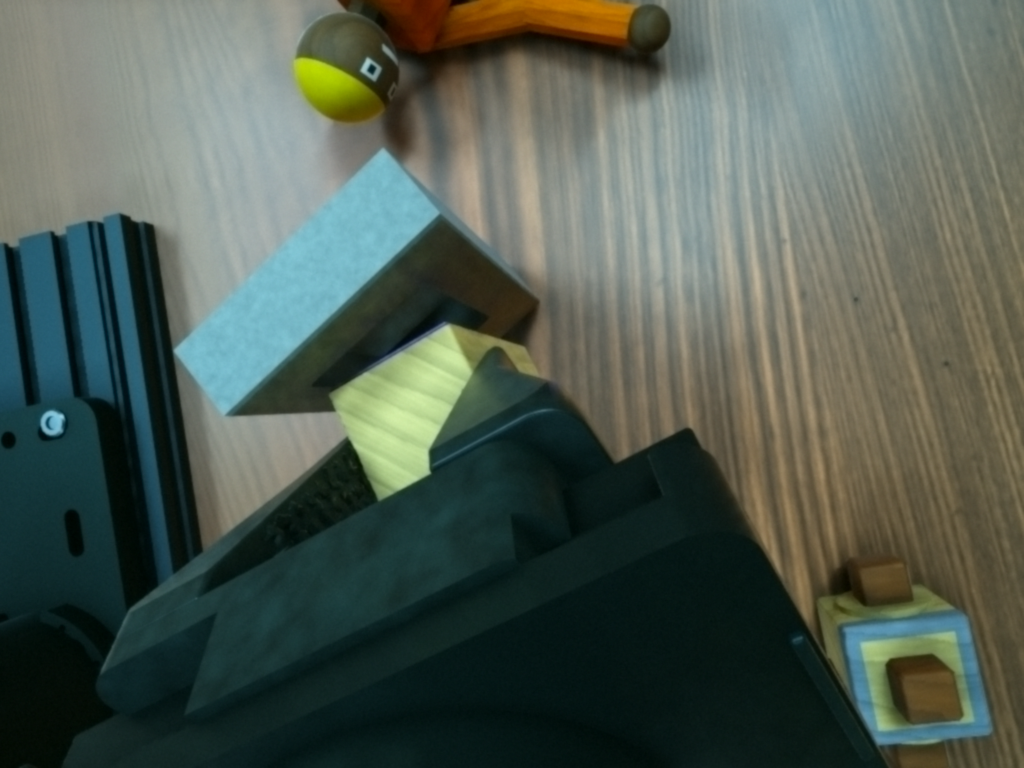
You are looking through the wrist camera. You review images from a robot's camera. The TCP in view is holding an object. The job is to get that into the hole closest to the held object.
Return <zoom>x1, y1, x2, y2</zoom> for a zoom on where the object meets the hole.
<zoom>210, 140, 620, 550</zoom>
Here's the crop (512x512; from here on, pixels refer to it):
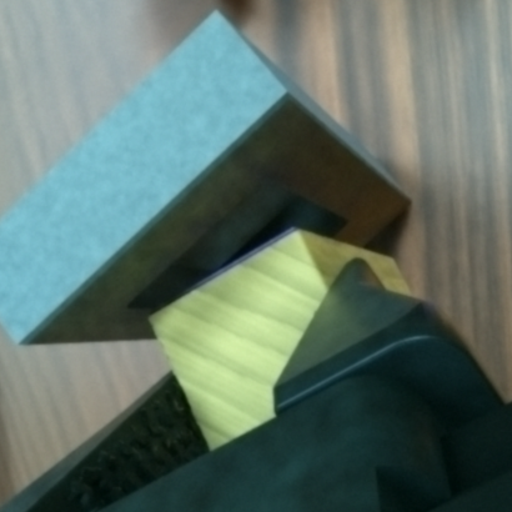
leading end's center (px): (286, 279)
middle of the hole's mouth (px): (255, 257)
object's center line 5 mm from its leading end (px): (297, 301)
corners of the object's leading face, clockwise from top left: (142, 313), (296, 223), (392, 254), (279, 318)
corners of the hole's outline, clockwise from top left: (123, 308), (264, 177), (350, 221), (249, 312)
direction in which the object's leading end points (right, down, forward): [-0.45, -0.88, 0.15]
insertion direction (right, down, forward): [-0.64, -0.76, 0.14]
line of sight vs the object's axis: 78 degrees
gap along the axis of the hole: 7 mm
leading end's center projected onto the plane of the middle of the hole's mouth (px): (263, 252)
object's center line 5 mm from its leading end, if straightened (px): (301, 298)
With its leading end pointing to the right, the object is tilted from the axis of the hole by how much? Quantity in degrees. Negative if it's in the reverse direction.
13
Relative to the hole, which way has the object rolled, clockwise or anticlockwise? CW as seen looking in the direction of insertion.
anticlockwise
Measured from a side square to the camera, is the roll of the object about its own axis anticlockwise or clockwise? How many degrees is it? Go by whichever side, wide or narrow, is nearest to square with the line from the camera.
17 degrees anticlockwise
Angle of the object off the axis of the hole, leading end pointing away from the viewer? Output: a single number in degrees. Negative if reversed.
0
